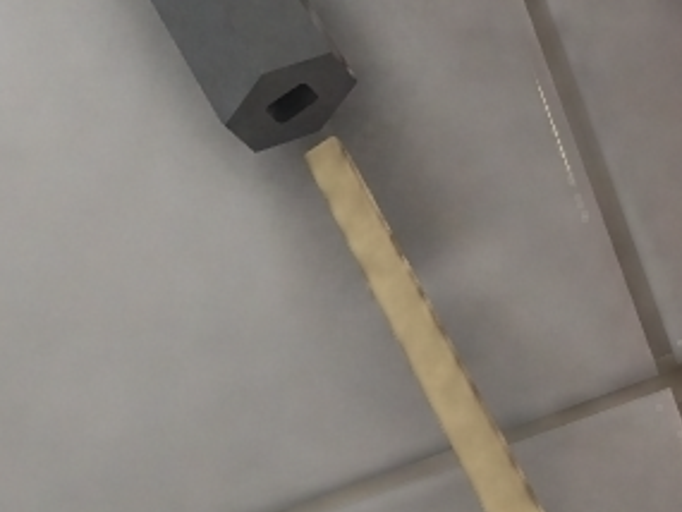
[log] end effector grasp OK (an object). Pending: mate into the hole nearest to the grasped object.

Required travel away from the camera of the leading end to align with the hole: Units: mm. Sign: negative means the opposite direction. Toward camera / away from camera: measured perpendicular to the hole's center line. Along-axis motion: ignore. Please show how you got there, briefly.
Leading end at (325, 154), hole at (292, 103)
Gap along the axis ≈ 6.9 mm
Pushed straight in, it lands at (299, 110)
Its miss has a component of 9.1 px farther from the camera
Scale that way ≈ 4.68 px/mm
Offset = 9.1 / 4.68 = 1.9 mm
Answer: -1.9
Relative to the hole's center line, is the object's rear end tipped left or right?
Left
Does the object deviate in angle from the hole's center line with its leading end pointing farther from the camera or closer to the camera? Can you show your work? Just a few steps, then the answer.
If it were straight, the object would be seen about 60° from end-on
It's seen about 45° from end-on
Its rear end leans 60 - 45 = 15° closer to the camera, so its leading end points farther from the camera
Answer: Farther
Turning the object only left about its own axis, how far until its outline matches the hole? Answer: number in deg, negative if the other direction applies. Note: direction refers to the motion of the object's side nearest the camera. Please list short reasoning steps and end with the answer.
Across its leading end, its midline runs from (309, 165) to (341, 143)
Matched to the hole, that would run from (309, 165) to (341, 143)
So it's rolled about 0°
Answer: 0
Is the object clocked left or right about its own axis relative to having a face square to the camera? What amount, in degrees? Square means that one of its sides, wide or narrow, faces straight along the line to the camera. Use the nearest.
Left, 9°
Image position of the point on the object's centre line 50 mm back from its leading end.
(498, 480)
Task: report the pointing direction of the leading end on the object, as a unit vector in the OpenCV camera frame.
[-0.40, -0.65, 0.65]
